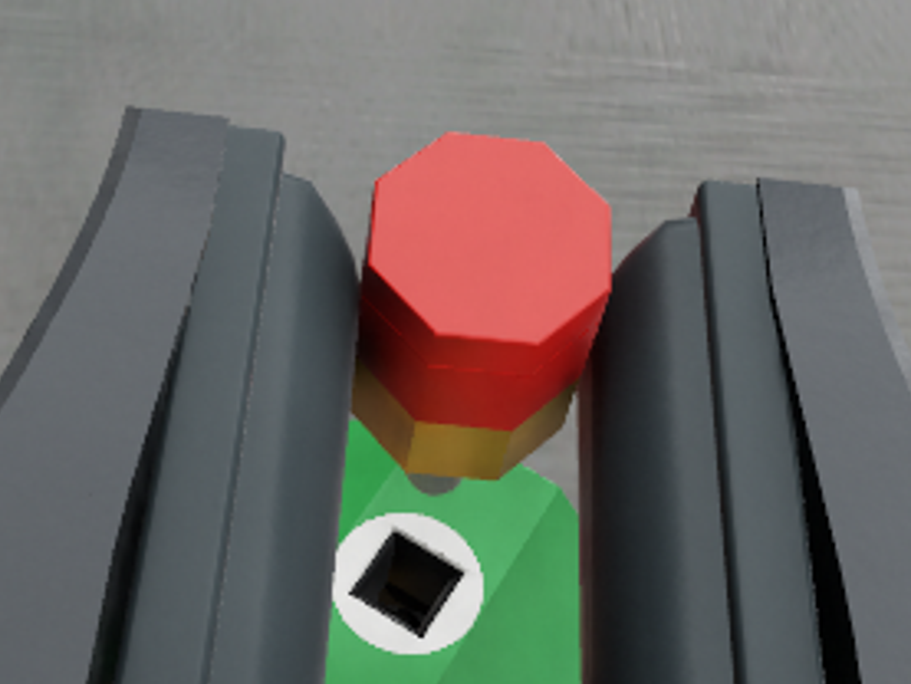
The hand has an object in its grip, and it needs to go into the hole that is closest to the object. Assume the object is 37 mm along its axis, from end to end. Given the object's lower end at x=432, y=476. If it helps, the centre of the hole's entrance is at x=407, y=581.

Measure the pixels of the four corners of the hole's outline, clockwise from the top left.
x=395, y=532, x=460, y=572, x=420, y=633, x=353, y=591
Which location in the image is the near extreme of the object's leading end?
x=425, y=502
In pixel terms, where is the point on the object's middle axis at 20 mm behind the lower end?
x=461, y=357
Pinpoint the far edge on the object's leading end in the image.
x=438, y=451
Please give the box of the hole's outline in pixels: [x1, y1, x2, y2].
[353, 532, 460, 633]
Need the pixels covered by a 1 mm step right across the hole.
11.8
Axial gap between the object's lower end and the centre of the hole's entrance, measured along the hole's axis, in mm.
11.9 mm
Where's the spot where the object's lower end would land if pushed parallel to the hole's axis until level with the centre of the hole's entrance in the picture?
x=413, y=551
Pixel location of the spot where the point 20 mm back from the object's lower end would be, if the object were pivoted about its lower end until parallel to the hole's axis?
x=467, y=329
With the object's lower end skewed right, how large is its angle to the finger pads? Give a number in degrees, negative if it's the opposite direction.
0
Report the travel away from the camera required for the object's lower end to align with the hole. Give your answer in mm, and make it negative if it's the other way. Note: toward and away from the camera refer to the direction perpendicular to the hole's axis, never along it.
-2.9
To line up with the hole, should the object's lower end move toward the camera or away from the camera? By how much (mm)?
2.9 mm toward
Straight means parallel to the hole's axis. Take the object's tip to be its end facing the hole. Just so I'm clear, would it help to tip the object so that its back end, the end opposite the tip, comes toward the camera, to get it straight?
No
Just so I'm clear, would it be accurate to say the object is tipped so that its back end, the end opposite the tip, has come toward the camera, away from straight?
Yes
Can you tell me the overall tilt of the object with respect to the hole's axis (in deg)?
7
